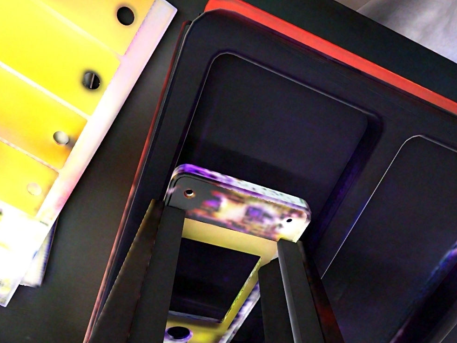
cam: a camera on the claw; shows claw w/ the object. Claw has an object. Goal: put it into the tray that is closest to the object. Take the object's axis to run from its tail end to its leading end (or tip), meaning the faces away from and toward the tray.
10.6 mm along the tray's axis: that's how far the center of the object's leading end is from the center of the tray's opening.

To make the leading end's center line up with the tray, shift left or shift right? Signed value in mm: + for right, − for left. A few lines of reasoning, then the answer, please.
Leading end at (202, 276), tray at (236, 239)
Gap along the axis ≈ 10.6 mm
Pushed straight in, it lands at (203, 260)
Its miss has a component of 32.4 px left
Scale that way ≈ 2.13 px/mm
Offset = 32.4 / 2.13 = 15.2 mm
=> 15.2
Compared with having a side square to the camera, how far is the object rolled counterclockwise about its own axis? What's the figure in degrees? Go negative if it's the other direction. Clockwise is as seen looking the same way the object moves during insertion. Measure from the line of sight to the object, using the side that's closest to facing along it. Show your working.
Across its leading end, its midline runs from (142, 263) to (256, 287)
Square to the camera, that would run from (140, 275) to (261, 276)
So it's rolled about 16° clockwise
=> -16
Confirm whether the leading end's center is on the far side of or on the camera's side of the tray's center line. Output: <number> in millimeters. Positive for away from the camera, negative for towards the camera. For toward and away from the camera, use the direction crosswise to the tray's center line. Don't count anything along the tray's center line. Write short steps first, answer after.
Leading end at (202, 276), tray at (236, 239)
Gap along the axis ≈ 10.6 mm
Pushed straight in, it lands at (203, 260)
Its miss has a component of 20.2 px away from the camera
Scale that way ≈ 1.79 px/mm
Offset = 20.2 / 1.79 = 11.3 mm
=> 11.3
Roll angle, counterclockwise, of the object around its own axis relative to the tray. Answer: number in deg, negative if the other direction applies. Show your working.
Across its leading end, its midline runs from (142, 263) to (256, 287)
Matched to the tray, that would run from (142, 262) to (256, 288)
So it's rolled about 1° counterclockwise
=> 1
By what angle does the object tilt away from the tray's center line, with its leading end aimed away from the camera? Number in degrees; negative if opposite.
-10
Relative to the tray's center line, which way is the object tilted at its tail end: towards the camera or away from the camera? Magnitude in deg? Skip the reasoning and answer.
10° away
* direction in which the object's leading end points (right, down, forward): [-0.06, -0.49, 0.87]
